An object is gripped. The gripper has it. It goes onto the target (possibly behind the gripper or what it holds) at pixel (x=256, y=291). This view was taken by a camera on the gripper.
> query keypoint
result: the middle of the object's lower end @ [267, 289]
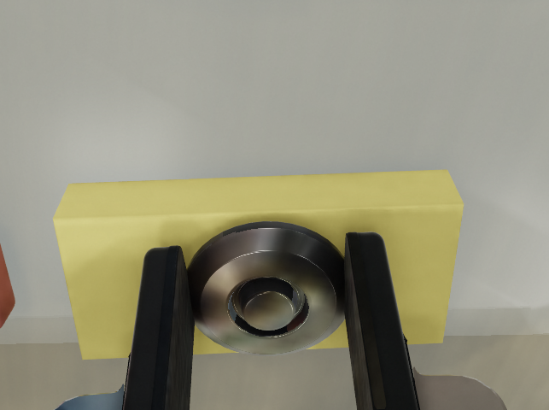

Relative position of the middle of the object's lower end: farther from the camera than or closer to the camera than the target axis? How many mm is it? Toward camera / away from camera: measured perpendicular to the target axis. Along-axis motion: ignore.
Closer, 2.5 mm

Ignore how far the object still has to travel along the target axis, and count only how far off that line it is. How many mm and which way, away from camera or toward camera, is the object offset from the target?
2.5 mm toward the camera.

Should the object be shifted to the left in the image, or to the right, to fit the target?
It should be shifted to the left.

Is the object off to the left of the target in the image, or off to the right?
It's off to the right.

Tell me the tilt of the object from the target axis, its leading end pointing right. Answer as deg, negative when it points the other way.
-1

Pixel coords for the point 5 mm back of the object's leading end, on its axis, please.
[268, 306]

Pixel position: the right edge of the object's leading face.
[352, 288]

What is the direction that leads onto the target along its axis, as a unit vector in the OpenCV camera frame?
[0.02, -0.56, 0.83]

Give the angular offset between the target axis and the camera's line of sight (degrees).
41 deg

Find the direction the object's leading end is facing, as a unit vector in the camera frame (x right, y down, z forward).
[0.01, -0.55, 0.83]

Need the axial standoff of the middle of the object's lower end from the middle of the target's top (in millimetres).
2.2 mm

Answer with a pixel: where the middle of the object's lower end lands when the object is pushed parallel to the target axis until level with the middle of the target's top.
[267, 281]

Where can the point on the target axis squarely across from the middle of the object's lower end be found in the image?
[256, 298]
